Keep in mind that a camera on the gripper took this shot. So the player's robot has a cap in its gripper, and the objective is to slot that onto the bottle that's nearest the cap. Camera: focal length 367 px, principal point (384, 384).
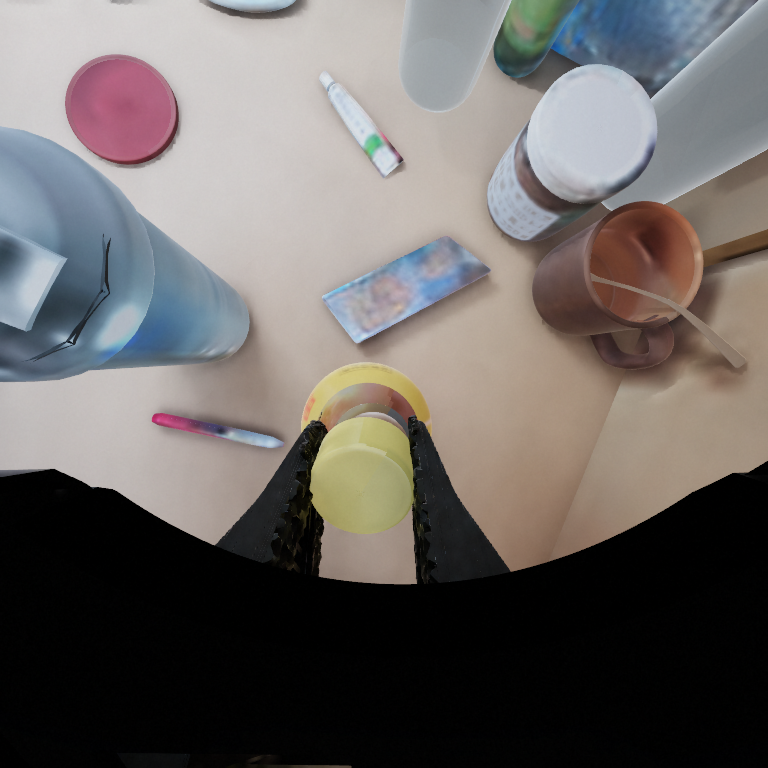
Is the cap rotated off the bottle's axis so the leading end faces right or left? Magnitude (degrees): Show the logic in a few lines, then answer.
Leading end at (367, 460)
10 mm back along its center line: (363, 478)
If it were straight, that would be at (368, 468)
The difference has a component of 5.1 px left
At about 3.45 px/mm, that's 5.1 / 3.45 = 1.5 mm
Its rear end leans asin(1.5 / 10) = 9° that way, so its leading end points right
So: 9 degrees right

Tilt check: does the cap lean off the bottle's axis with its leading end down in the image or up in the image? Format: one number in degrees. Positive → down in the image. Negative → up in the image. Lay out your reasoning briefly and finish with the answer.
Leading end at (367, 460)
10 mm back along its center line: (363, 478)
If it were straight, that would be at (368, 468)
The difference has a component of 11.1 px down in the image
At about 3.43 px/mm, that's 11.1 / 3.43 = 3.2 mm
Its rear end leans asin(3.2 / 10) = 19° that way, so its leading end points up in the image
So: -19
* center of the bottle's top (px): (373, 451)
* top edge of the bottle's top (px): (373, 417)
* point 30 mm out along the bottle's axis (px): (380, 474)

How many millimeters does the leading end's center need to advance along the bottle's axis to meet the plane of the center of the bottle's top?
Hard to tell when looking along the axis: probably 12 to 26 mm. A look from the side would help.
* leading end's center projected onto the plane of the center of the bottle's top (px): (365, 449)
